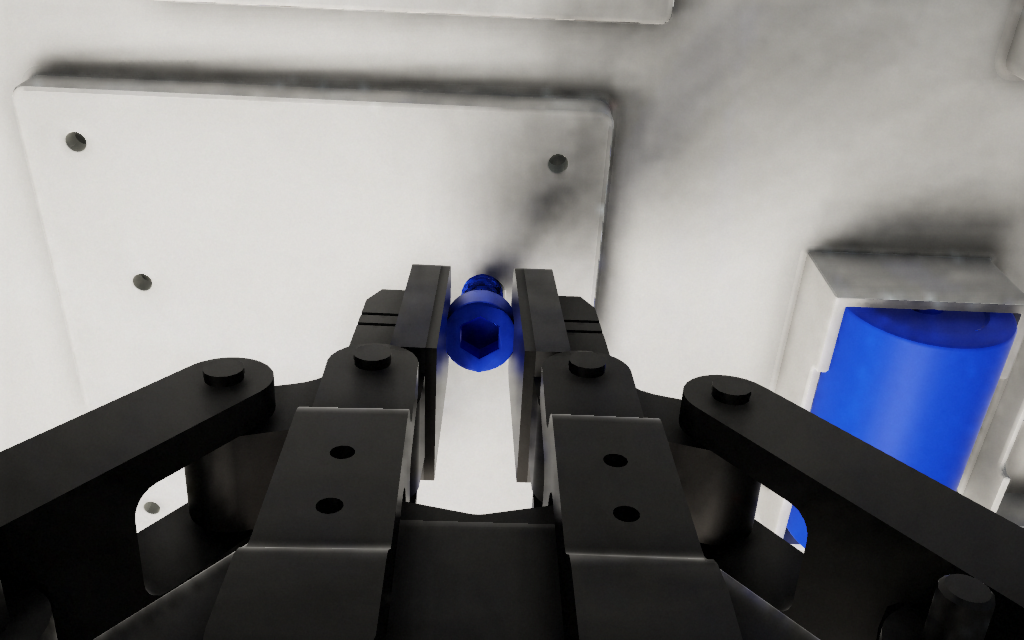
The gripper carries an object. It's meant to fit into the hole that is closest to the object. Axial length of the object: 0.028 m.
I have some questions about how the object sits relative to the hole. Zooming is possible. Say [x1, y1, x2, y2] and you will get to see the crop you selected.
[390, 210, 610, 430]
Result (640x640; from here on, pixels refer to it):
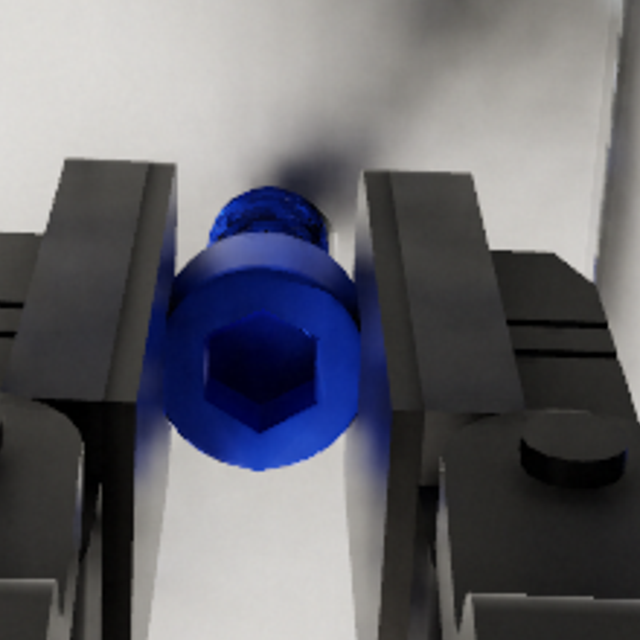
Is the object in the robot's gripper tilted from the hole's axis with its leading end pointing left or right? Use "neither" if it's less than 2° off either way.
neither
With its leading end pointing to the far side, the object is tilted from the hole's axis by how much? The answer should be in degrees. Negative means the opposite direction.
13
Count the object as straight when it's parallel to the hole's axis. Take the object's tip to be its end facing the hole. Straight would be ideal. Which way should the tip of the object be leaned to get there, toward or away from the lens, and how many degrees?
Toward the lens, 13°
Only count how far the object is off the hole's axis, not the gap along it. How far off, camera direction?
2 mm too close to the camera.
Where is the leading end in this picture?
[268, 242]
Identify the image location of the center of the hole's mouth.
[273, 249]
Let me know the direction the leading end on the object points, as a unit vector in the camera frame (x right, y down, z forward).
[-0.01, -0.30, 0.95]
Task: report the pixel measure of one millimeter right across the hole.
14.2
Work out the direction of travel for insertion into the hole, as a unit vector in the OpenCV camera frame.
[0.00, -0.51, 0.86]
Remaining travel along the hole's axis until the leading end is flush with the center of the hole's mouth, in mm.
3 mm
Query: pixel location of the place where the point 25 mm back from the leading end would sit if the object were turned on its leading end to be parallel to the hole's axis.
[257, 439]
